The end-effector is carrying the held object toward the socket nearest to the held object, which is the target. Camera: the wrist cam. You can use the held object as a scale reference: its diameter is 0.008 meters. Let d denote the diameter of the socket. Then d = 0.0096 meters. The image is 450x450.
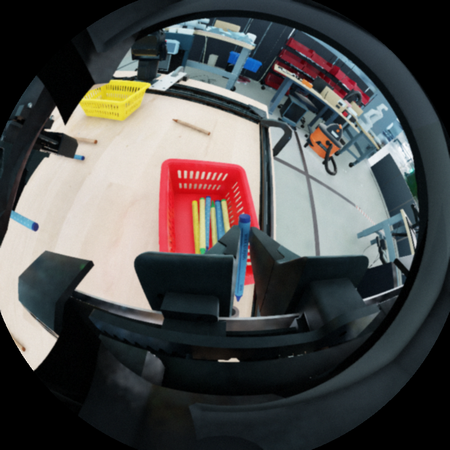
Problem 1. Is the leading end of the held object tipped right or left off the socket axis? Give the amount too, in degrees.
1 degree left

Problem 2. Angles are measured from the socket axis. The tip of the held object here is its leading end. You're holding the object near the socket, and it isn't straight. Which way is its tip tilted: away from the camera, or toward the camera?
away

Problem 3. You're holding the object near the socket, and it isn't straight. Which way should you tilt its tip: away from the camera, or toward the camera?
toward

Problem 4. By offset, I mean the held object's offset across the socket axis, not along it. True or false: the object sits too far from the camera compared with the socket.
True

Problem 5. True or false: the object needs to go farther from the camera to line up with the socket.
False

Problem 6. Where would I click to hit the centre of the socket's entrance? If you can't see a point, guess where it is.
x=231, y=312

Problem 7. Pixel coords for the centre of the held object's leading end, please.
x=238, y=301

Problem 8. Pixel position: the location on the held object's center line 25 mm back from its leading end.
x=239, y=285

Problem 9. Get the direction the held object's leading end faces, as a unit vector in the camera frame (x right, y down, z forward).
[0.00, 0.87, 0.49]

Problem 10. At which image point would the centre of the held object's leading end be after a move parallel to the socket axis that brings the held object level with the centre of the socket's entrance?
x=237, y=306

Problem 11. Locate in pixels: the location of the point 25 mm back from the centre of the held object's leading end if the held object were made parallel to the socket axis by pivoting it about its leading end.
x=239, y=284

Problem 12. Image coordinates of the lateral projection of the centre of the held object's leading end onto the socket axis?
x=231, y=306
